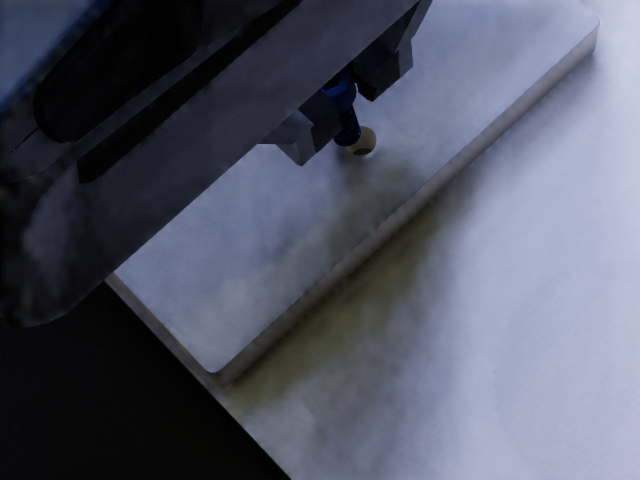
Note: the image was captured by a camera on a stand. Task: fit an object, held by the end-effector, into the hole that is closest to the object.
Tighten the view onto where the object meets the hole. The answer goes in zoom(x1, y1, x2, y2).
zoom(300, 60, 410, 170)
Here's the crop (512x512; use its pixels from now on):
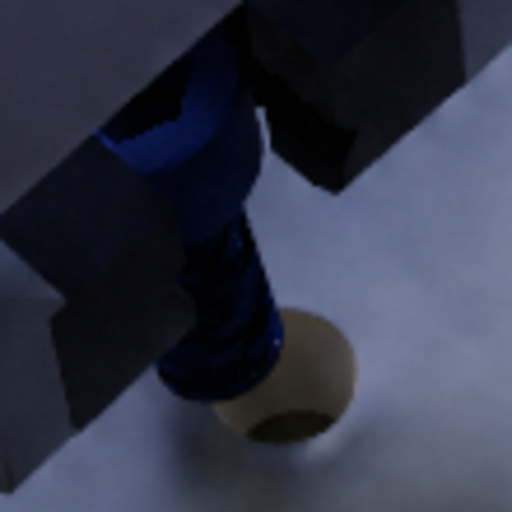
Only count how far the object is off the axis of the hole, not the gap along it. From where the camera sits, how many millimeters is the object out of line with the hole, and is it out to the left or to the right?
3.4 mm, to the left
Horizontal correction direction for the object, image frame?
right
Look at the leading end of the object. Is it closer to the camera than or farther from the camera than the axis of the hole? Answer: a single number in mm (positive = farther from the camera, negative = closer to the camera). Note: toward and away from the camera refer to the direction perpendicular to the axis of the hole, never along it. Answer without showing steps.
+0.7
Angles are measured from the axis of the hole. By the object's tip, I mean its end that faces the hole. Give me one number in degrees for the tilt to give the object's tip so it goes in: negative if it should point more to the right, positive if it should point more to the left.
+4.6°
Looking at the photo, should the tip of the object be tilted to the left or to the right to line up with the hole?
To the left.
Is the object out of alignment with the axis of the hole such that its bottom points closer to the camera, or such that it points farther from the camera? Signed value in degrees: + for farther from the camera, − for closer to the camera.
-5.8
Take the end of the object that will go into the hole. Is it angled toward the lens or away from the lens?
Toward the lens
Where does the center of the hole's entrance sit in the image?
(281, 375)
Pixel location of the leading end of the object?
(219, 348)
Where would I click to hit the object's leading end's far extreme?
(209, 292)
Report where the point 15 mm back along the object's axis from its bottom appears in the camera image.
(172, 211)
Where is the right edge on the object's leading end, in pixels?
(286, 333)
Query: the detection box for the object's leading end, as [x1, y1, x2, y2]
[153, 291, 285, 406]
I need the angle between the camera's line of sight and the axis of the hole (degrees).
27.0
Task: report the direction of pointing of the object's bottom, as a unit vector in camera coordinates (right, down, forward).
[0.20, 0.46, 0.87]
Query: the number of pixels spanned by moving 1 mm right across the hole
16.7
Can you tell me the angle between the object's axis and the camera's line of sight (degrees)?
33.5
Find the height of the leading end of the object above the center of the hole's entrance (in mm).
3.6
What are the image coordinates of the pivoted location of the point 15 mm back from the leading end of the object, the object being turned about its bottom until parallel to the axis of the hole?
(197, 230)
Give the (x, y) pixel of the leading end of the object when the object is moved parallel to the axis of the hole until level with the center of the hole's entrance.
(224, 375)
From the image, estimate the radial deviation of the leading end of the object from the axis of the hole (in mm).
3.5
